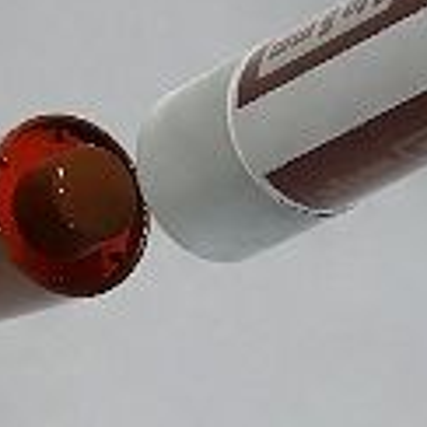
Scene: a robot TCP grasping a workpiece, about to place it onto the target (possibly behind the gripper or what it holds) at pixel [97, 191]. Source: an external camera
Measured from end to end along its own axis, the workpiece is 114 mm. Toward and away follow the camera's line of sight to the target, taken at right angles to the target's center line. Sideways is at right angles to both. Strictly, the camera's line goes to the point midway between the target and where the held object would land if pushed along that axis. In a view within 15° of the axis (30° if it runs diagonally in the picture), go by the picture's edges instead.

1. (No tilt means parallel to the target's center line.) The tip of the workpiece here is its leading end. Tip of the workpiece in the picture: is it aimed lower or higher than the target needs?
lower
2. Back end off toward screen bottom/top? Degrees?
Toward screen top, 2°
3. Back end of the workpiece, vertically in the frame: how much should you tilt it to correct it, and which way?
2°, down
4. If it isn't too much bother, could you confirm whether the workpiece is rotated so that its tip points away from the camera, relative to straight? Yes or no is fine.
No
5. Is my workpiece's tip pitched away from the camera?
No.
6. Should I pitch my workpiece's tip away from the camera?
Yes.
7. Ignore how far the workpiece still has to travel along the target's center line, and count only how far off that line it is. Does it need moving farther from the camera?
No.
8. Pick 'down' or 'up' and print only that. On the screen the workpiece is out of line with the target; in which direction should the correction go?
up
